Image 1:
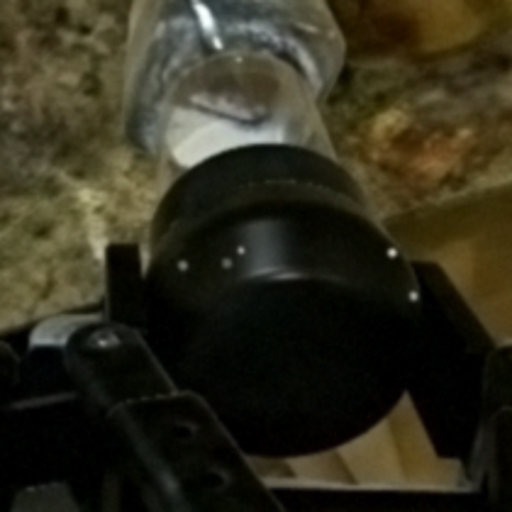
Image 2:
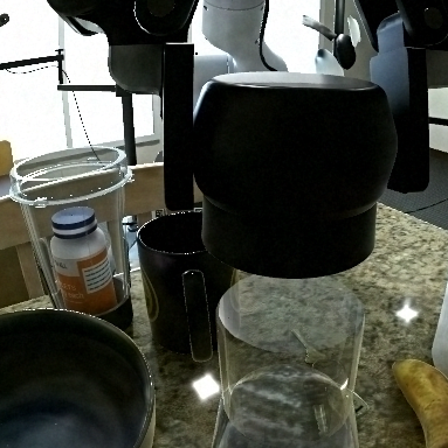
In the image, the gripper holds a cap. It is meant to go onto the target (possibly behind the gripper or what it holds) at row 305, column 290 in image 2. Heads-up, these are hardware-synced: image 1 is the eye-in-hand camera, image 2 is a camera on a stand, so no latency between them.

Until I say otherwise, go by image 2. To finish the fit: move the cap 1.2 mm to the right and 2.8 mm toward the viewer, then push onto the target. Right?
Yes. It's already straight, so go ahead.
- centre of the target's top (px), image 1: (249, 199)
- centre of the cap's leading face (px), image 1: (259, 241)
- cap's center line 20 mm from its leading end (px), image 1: (271, 299)
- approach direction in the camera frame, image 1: [0.03, -0.56, 0.83]
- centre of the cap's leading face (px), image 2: (288, 233)
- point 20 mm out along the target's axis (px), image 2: (292, 245)
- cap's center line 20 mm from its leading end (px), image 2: (291, 164)
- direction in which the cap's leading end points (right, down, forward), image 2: [-0.04, 0.91, 0.40]
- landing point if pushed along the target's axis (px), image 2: (286, 300)
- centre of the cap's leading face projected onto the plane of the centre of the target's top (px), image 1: (250, 188)
